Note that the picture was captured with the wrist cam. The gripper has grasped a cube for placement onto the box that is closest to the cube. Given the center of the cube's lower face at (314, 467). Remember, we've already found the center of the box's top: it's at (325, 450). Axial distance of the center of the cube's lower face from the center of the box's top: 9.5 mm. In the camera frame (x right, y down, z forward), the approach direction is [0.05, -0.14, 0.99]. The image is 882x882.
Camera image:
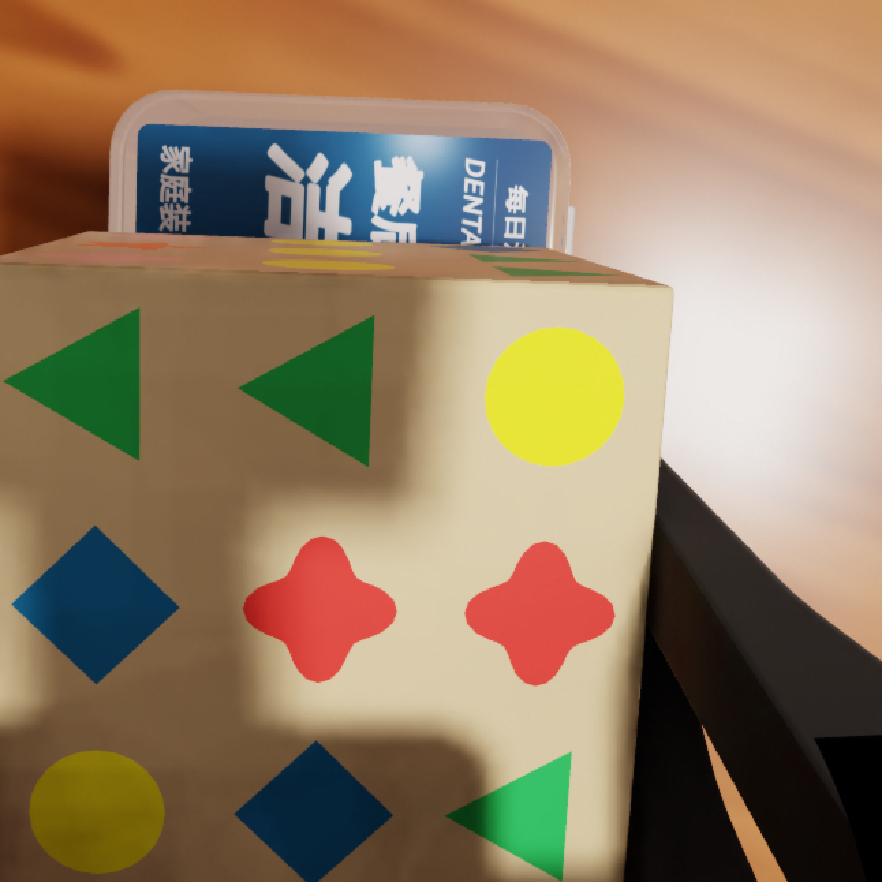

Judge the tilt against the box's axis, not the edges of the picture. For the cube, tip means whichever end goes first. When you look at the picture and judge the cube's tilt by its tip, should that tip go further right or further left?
The tip should go further right.
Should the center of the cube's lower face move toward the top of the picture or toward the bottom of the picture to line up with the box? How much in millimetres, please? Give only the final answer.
Up, 0.9 mm
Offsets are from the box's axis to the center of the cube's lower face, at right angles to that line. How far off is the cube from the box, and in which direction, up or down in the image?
0.9 mm down
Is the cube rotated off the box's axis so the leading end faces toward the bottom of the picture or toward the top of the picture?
Up
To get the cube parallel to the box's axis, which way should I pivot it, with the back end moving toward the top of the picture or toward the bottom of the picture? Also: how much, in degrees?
Up, 5°
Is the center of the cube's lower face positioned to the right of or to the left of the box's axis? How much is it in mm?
Left, 0.5 mm
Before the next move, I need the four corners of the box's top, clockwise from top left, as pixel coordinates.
(107, 86), (574, 104), (530, 794), (96, 767)
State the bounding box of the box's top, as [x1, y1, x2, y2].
[96, 86, 574, 794]
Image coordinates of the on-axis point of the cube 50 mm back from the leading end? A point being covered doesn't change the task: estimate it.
(319, 591)
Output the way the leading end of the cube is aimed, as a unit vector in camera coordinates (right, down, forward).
[-0.06, -0.22, 0.97]
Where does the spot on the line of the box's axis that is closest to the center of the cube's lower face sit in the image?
(318, 459)
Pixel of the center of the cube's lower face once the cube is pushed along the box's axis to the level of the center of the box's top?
(321, 457)
